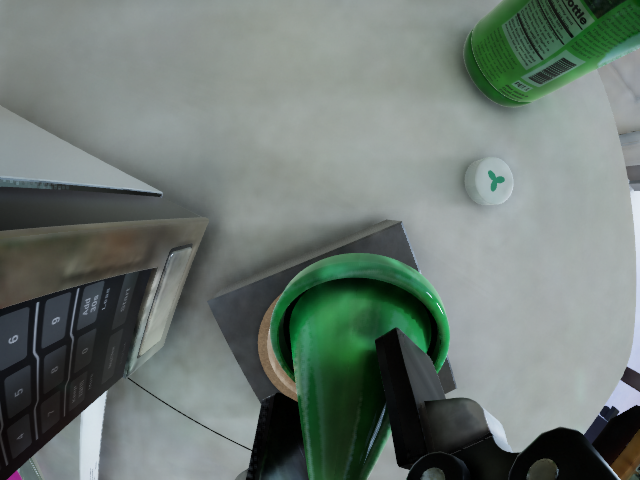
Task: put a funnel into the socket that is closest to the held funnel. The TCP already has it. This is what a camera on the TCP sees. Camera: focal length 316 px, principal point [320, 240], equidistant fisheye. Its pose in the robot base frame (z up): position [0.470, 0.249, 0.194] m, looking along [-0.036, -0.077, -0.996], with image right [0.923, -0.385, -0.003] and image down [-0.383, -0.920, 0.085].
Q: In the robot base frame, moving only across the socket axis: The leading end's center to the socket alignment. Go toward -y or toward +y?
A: -y
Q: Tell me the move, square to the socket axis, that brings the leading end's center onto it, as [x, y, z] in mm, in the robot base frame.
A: [-17.0, -17.9, 0.0]
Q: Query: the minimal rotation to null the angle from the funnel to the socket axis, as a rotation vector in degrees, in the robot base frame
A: [-10, 15, 0]
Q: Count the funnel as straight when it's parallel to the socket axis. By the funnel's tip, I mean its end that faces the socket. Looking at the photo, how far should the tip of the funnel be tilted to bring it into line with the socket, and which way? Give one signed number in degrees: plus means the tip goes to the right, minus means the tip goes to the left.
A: -13°
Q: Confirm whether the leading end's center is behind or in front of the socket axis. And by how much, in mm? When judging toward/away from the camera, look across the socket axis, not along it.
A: 21 mm in front
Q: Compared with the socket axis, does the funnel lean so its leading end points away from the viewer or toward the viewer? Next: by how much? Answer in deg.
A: 13° toward
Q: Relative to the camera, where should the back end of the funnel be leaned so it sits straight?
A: Toward the camera
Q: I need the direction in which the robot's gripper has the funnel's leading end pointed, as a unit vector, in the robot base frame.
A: [0.26, 0.16, -0.95]
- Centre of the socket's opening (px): [334, 348]
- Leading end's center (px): [360, 332]
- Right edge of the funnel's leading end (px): [446, 324]
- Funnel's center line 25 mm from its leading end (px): [354, 375]
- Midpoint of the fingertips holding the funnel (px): [343, 375]
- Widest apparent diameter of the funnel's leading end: 171 px
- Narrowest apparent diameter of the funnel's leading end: 138 px
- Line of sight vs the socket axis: 25°
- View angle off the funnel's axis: 36°
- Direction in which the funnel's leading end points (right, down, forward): [0.18, -0.33, 0.93]
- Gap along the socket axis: 35 mm
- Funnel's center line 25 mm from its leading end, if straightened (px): [368, 360]
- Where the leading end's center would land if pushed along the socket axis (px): [351, 307]
